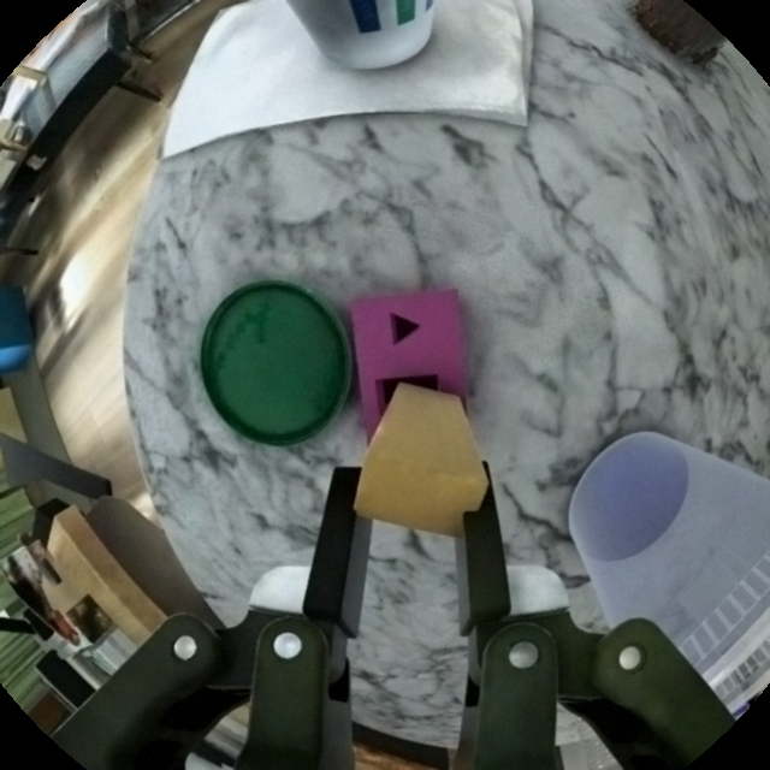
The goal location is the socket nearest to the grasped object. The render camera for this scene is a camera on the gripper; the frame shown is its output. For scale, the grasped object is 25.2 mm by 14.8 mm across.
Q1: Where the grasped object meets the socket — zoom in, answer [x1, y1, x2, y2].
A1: [350, 340, 580, 570]
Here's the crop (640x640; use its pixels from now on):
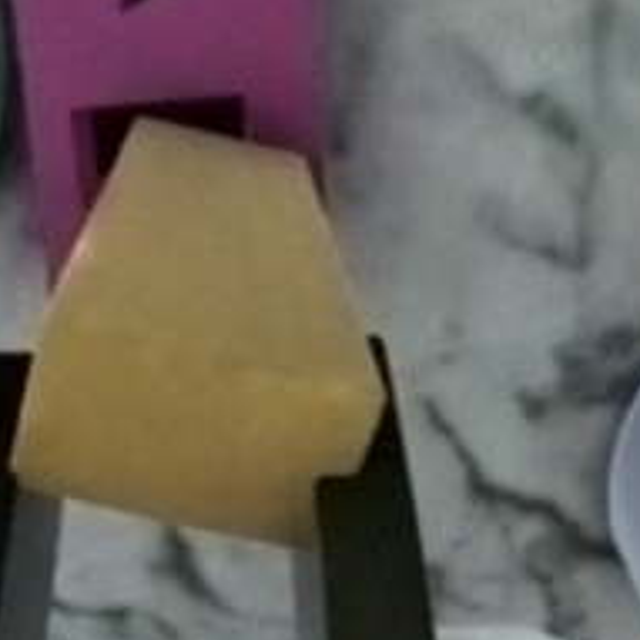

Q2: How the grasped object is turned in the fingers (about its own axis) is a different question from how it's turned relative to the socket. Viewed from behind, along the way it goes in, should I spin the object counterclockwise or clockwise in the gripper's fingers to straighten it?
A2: counterclockwise

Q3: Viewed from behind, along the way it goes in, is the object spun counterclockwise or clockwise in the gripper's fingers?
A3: clockwise

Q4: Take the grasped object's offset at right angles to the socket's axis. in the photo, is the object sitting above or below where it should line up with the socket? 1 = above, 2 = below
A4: 2

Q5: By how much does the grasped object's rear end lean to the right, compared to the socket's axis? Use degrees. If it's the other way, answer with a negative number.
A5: -0.8

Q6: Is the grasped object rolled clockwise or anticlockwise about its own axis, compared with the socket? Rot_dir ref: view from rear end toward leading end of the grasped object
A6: Clockwise
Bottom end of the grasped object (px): (209, 182)
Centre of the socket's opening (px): (162, 153)
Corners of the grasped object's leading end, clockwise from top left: (137, 114), (304, 155), (278, 248), (115, 208)
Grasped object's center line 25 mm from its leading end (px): (206, 235)
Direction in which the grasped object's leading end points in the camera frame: [0.13, -0.20, 0.97]
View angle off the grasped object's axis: 14.9 degrees
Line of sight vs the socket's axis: 13.0 degrees
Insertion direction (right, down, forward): [0.12, -0.19, 0.98]

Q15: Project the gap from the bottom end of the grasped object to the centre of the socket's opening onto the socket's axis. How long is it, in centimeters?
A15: Hard to tell when looking along the axis: probably 0 to 1.4 cm. A side view would help.
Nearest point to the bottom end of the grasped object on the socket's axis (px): (161, 157)
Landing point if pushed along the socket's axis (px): (209, 178)
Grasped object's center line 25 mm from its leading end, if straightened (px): (209, 233)
